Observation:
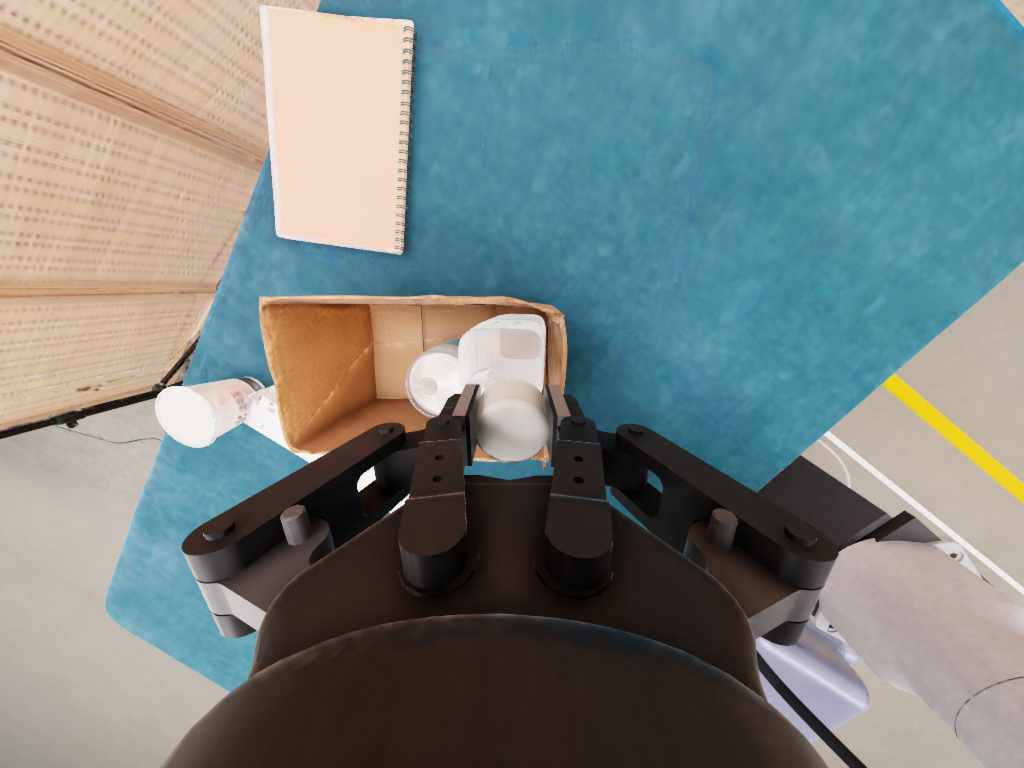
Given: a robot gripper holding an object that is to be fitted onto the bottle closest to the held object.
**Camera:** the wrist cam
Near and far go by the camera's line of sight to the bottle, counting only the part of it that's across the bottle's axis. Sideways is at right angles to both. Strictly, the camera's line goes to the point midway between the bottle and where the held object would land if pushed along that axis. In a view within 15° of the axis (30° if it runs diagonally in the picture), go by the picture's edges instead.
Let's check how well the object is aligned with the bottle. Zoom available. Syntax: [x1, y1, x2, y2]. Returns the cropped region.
[440, 350, 610, 520]
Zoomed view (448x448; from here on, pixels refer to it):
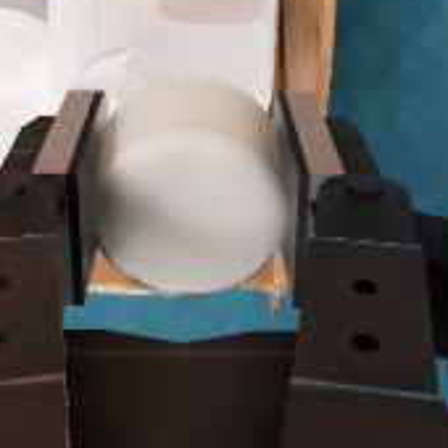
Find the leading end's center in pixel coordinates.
(190, 156)
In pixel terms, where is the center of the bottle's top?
(121, 134)
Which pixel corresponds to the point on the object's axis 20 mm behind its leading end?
(188, 219)
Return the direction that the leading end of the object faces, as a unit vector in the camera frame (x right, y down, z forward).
[0.02, -0.43, 0.90]
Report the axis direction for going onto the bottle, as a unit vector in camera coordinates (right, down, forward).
[0.11, -0.28, 0.95]
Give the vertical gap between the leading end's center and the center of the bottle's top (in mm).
13.5 mm
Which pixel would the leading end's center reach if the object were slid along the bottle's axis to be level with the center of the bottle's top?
(198, 132)
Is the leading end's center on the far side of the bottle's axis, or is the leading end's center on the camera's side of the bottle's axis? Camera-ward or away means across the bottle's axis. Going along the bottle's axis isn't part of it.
camera's side
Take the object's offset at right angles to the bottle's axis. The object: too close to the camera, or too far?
Too close
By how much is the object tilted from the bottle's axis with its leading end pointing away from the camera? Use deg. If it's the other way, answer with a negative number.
-6
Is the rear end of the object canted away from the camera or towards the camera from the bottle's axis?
away
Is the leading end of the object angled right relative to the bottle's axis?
no
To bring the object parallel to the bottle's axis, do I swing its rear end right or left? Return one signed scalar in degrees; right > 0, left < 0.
-9
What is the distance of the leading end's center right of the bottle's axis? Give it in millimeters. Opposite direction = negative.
13.5
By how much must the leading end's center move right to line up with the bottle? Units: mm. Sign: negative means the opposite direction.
-13.5
